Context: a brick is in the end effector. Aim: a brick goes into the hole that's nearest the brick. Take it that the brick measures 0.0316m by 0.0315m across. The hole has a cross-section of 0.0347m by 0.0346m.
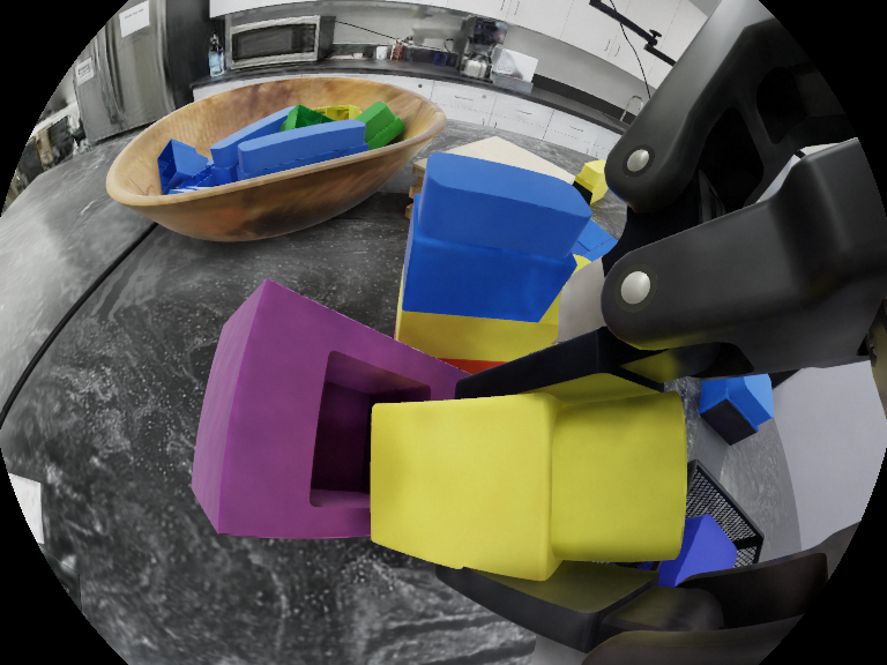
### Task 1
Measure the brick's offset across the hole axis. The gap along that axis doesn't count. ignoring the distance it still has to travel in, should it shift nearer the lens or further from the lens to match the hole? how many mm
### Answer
nearer the lens, 9.0 mm
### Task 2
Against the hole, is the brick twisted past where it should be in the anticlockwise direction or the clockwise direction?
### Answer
anticlockwise
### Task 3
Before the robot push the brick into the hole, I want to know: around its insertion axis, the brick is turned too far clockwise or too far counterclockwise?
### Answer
Too far counterclockwise
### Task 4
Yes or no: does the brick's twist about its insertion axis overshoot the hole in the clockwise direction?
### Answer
No
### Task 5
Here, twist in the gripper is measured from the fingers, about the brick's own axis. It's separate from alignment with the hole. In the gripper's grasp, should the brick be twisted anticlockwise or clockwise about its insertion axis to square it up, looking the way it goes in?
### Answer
Clockwise
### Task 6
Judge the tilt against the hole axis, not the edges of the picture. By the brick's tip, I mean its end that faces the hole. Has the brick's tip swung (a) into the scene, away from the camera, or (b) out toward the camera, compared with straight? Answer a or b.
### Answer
b
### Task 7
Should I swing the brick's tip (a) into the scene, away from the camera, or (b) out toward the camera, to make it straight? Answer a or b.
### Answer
a
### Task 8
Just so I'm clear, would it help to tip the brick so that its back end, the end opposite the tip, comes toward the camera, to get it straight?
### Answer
Yes
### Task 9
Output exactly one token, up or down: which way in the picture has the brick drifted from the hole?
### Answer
down
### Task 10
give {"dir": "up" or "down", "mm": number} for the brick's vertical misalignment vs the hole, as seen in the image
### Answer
{"dir": "down", "mm": 7.4}
